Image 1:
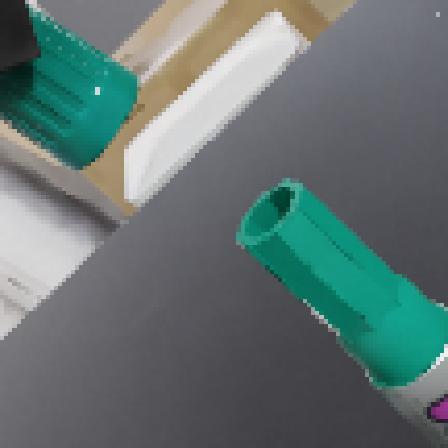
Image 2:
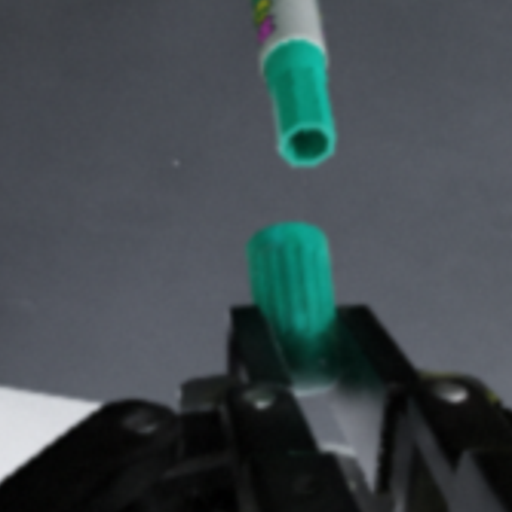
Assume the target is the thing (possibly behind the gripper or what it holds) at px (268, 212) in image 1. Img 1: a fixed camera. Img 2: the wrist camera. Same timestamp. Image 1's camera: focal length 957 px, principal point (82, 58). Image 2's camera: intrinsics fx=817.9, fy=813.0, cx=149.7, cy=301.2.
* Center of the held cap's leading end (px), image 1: (105, 122)
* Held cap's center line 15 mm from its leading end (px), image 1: (23, 66)
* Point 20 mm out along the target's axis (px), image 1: (173, 122)
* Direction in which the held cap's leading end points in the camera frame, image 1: [0.80, 0.56, 0.22]
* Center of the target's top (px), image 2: (307, 145)
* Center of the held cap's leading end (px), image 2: (285, 245)
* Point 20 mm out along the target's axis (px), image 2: (317, 205)
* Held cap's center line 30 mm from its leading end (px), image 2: (301, 370)
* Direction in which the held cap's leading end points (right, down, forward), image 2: [-0.02, -0.85, 0.52]
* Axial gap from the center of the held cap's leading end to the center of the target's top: 26.0 mm
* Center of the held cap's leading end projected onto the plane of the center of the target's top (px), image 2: (275, 165)
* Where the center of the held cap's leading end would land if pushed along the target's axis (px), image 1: (226, 235)
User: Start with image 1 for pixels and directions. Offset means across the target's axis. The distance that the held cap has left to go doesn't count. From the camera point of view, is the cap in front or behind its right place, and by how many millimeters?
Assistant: Behind, 5.8 mm
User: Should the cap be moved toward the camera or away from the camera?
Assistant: toward the camera
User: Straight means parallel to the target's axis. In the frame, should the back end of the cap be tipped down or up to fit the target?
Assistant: up
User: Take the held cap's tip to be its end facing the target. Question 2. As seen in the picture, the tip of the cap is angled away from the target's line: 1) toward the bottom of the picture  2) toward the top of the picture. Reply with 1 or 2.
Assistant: 2
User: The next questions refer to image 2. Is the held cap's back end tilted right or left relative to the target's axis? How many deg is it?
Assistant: 0°
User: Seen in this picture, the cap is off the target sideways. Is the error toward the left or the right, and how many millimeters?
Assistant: Toward the left, 7.8 mm
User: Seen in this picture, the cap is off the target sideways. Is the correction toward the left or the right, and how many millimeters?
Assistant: Toward the right, 7.8 mm
